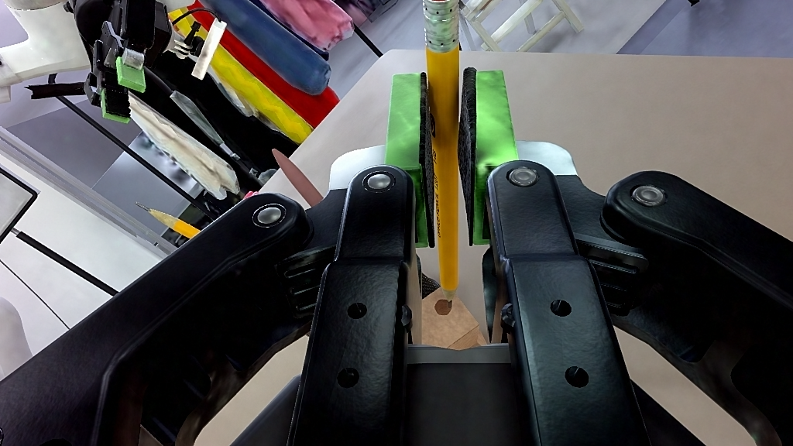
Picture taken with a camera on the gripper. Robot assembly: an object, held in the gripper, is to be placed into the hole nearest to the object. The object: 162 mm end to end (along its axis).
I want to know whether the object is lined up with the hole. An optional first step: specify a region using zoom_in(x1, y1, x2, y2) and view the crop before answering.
zoom_in(400, 240, 500, 340)
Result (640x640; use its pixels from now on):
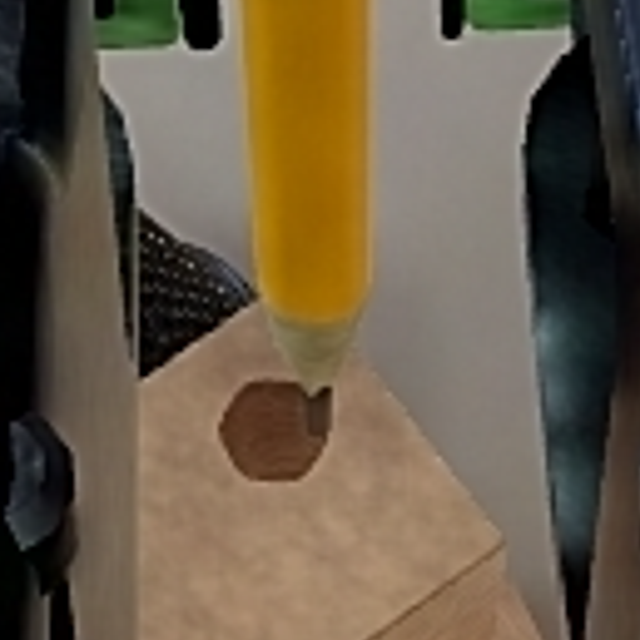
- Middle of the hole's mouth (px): (274, 430)
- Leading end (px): (318, 432)
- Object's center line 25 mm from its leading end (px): (313, 281)
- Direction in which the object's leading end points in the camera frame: [0.10, 0.54, 0.83]
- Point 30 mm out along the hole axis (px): (258, 315)

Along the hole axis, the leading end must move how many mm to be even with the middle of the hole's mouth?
Unclear from nearly end-on: probably 0 to 11 mm. A side view would settle it.
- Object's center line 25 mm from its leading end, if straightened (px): (309, 336)
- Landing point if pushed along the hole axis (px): (319, 451)

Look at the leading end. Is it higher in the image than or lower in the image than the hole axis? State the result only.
Lower

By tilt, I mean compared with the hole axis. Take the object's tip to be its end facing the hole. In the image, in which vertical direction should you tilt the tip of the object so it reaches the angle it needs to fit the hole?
Up

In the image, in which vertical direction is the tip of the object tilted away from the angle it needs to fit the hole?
Down

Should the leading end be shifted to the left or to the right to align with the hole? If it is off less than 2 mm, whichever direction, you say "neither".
Left

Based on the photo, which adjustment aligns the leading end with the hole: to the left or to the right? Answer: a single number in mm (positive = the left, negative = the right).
+3

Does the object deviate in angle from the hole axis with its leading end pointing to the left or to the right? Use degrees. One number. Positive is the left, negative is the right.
+1.0

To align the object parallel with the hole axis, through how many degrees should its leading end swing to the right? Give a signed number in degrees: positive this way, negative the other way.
+1.0
